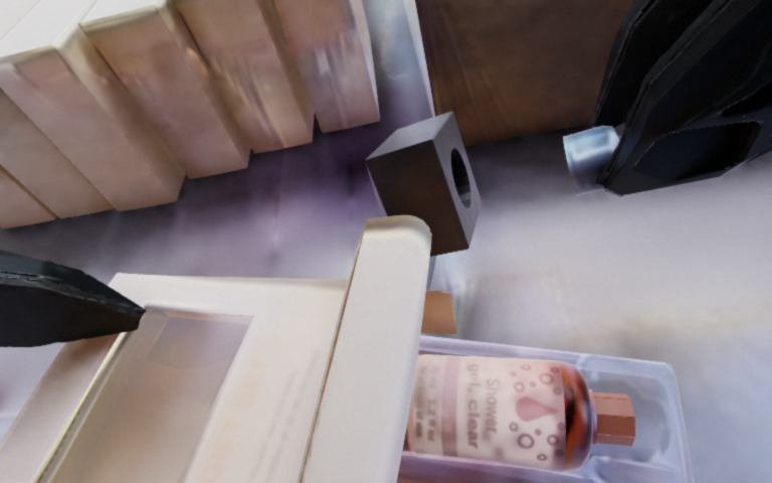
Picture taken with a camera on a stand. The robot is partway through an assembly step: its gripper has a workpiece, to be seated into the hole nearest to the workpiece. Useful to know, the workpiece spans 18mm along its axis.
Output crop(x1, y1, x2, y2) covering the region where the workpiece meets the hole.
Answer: crop(440, 40, 690, 290)
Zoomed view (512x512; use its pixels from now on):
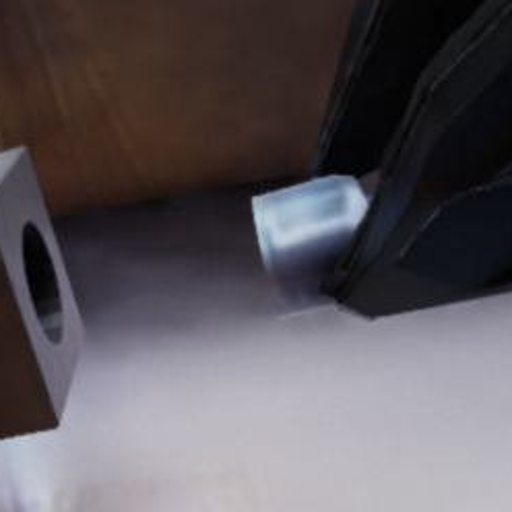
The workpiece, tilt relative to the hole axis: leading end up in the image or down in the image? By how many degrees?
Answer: 0°
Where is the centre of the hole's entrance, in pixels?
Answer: (43, 283)
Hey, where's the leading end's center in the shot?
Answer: (264, 258)
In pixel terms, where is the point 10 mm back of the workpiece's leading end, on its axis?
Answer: (343, 237)
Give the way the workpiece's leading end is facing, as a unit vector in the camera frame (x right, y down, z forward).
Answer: [-0.88, 0.20, 0.43]
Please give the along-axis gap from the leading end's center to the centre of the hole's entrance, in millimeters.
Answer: 30
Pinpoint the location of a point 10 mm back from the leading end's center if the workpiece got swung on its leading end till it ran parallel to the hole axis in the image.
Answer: (343, 238)
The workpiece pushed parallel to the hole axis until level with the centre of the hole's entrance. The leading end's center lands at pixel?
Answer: (52, 312)
